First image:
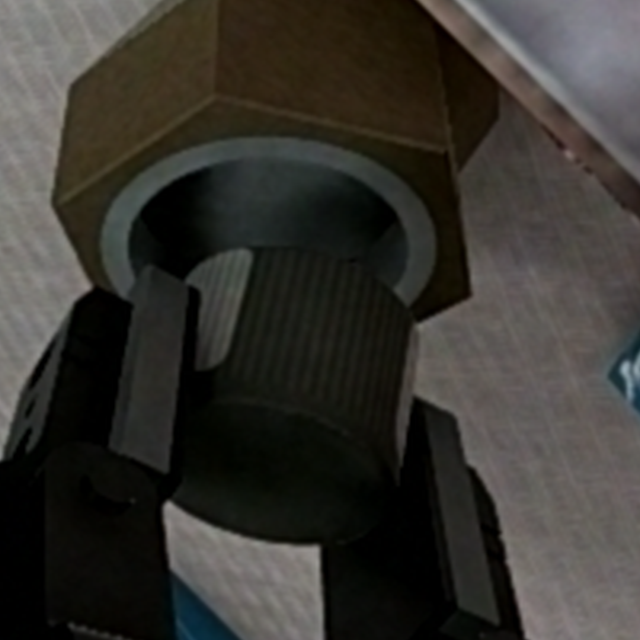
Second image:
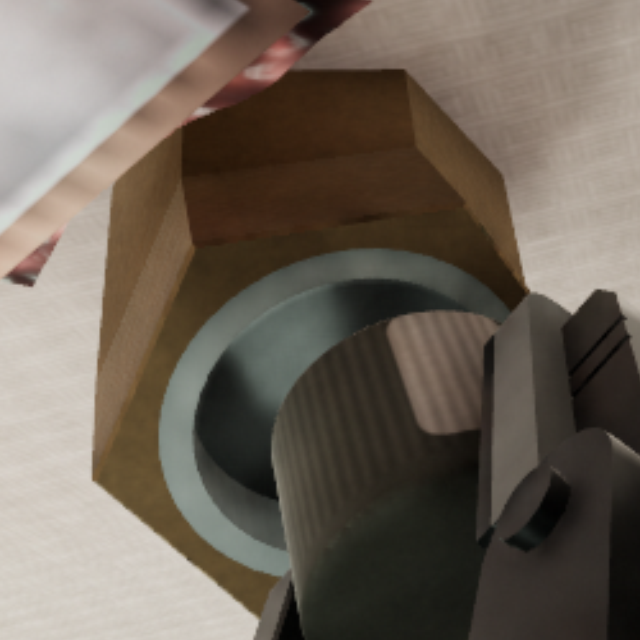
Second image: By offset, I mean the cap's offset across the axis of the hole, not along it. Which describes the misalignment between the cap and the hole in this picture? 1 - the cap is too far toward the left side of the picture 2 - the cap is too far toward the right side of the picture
2
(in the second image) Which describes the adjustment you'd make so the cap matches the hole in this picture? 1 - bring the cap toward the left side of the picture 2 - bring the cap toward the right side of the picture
1
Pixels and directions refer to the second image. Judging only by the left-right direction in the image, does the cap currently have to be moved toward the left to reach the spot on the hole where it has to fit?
Yes
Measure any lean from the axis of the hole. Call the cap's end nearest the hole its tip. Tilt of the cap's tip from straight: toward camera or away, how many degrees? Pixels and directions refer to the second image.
Toward, 10.0°
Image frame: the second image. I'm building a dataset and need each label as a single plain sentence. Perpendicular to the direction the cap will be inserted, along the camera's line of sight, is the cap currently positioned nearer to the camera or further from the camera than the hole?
It is positioned nearer to the camera.
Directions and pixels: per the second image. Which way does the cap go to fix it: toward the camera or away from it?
Away from the camera, 1.5 mm.
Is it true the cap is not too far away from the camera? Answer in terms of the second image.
Yes
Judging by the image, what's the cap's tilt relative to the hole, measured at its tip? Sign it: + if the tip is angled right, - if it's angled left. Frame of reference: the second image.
4.3°
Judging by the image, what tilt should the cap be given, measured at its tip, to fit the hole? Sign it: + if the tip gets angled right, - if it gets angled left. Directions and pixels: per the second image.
-4.3°
